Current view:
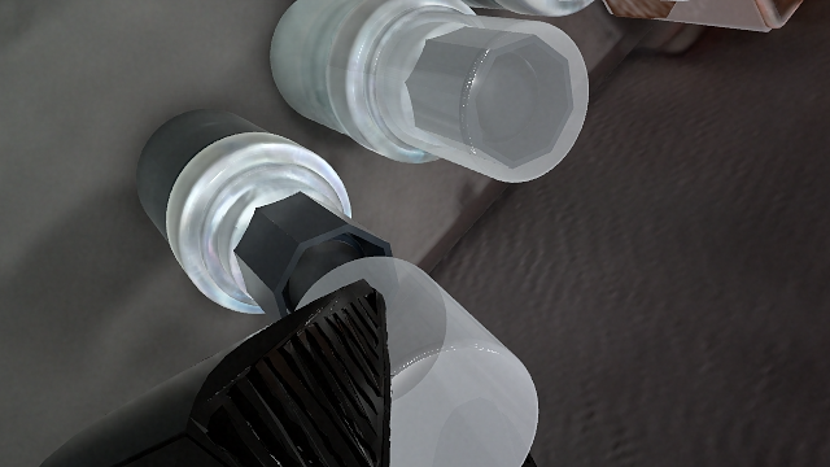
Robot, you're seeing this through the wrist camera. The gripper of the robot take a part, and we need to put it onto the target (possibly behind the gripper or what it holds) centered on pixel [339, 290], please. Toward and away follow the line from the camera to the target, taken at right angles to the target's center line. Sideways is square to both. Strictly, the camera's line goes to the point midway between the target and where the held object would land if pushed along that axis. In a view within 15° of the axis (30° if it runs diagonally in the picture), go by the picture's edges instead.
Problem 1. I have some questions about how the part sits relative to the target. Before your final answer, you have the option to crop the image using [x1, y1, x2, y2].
[190, 127, 530, 467]
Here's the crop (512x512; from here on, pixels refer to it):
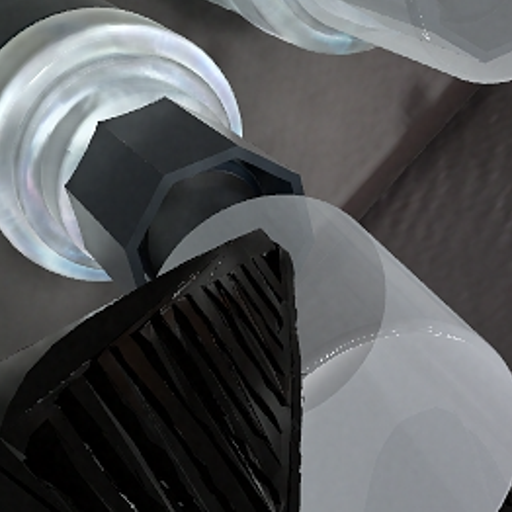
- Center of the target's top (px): [224, 245]
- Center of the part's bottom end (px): [269, 314]
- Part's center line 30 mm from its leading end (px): [364, 442]
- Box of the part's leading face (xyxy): [144, 194, 385, 427]
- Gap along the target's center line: 6.2 mm
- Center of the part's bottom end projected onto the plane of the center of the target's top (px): [248, 294]
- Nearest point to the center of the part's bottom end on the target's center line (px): [246, 264]
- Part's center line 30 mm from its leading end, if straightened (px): [401, 434]
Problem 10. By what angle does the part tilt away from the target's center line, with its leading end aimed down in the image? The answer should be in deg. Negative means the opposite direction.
-6
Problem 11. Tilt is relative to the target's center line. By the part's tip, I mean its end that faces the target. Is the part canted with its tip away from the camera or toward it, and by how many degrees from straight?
Tip away from the camera, 6°
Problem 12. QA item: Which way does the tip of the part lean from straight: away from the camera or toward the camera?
The tip leans 6° away from the camera.
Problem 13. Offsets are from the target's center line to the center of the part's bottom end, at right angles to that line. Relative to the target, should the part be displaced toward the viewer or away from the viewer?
Toward the viewer
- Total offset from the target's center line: 8.1 mm
